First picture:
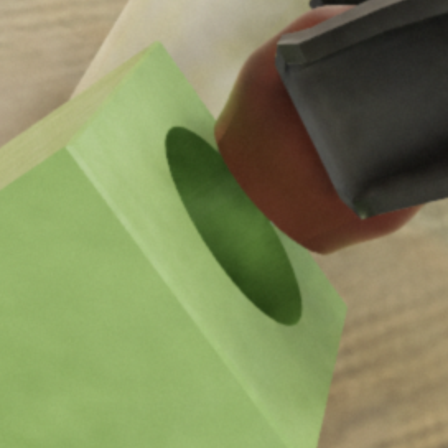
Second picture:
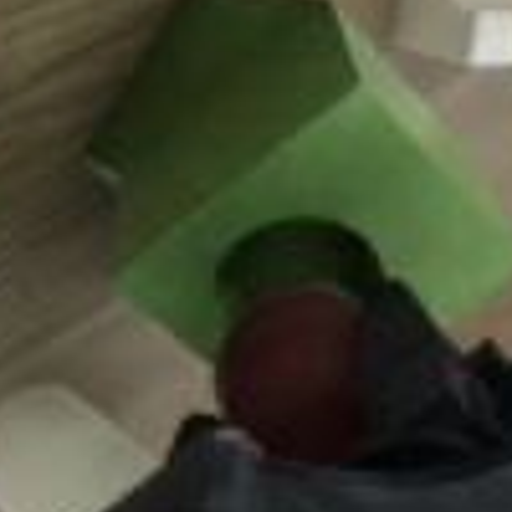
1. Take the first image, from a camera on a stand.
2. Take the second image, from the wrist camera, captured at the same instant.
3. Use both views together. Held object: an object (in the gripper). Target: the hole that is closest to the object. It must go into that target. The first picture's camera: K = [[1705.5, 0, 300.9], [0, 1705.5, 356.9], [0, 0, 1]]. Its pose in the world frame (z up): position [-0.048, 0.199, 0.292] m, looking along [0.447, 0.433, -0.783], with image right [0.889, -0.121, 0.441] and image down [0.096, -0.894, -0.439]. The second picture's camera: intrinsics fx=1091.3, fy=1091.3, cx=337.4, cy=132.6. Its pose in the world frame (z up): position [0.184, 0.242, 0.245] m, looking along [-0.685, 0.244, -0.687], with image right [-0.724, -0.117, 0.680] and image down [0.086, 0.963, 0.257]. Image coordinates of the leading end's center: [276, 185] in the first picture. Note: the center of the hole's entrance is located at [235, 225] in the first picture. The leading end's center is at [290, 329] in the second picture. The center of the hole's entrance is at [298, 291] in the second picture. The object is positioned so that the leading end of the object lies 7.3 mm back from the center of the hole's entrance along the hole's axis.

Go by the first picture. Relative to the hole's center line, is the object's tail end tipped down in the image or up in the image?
up

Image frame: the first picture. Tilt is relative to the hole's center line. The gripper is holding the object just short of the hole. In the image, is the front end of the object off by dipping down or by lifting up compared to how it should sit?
down

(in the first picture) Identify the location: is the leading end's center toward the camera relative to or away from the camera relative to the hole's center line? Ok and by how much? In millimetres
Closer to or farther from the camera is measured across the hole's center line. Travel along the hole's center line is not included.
away, 4 mm

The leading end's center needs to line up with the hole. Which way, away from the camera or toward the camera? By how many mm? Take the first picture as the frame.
toward, 4 mm

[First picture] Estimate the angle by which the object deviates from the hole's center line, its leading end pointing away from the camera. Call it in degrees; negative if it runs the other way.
4

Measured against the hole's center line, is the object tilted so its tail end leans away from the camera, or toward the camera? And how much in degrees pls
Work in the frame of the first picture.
toward, 4°

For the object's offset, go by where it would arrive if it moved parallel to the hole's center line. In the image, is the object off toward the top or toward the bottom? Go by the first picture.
Top

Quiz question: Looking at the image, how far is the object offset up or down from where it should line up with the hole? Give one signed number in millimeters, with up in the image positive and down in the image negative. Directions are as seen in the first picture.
+2 mm
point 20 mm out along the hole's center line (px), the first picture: [351, 151]
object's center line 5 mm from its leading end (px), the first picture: [301, 163]
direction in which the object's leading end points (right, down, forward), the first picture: [-0.72, 0.59, 0.37]
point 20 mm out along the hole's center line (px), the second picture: [309, 358]
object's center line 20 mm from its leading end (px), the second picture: [315, 409]
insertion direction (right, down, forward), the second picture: [-0.13, -0.46, 0.88]
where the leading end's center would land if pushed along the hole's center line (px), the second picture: [286, 305]
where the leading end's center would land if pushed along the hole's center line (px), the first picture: [235, 211]
